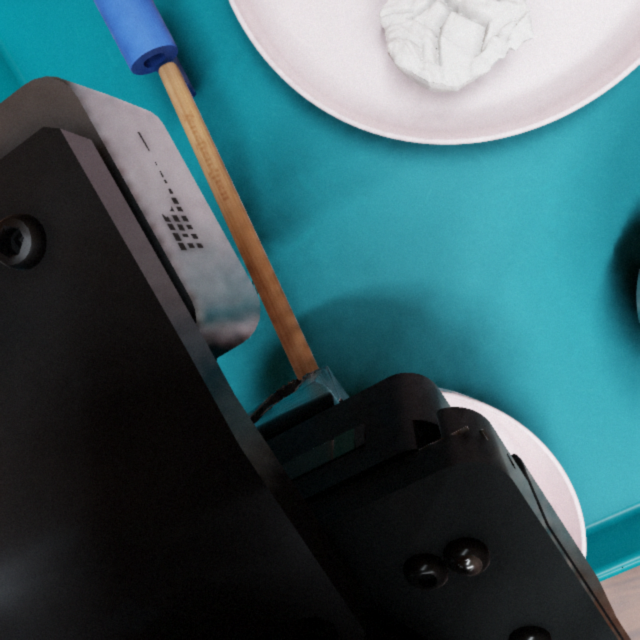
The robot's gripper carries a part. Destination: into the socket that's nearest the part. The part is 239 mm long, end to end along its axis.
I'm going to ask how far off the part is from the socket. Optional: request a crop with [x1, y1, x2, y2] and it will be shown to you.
[110, 20, 230, 140]
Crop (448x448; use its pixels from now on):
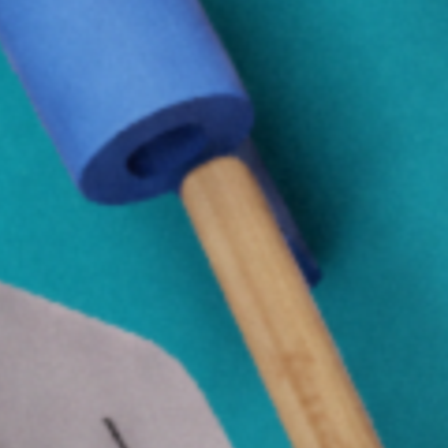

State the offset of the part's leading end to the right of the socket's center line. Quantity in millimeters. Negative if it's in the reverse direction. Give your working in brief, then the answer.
Leading end at [215, 180], socket at [167, 151]
Gap along the axis ≈ 3.4 mm
Pushed straight in, it lands at [197, 147]
Its miss has a component of 28.3 px to the right
Scale that way ≈ 10.8 px/mm
Offset = 28.3 / 10.8 = 2.6 mm
Answer: 2.6

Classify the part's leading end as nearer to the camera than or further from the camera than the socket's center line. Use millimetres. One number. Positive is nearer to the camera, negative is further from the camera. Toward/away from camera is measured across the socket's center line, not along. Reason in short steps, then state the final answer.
Leading end at [215, 180], socket at [167, 151]
Gap along the axis ≈ 3.4 mm
Pushed straight in, it lands at [197, 147]
Its miss has a component of 10.1 px further from the camera
Scale that way ≈ 4.45 px/mm
Offset = 10.1 / 4.45 = 2.3 mm
Answer: -2.3

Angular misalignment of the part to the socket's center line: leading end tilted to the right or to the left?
Right

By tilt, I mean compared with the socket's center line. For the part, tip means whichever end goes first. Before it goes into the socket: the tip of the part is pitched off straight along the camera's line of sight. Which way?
Away from the lens

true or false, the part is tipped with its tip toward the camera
false
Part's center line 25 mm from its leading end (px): [314, 395]
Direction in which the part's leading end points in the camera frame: [-0.42, -0.88, 0.24]
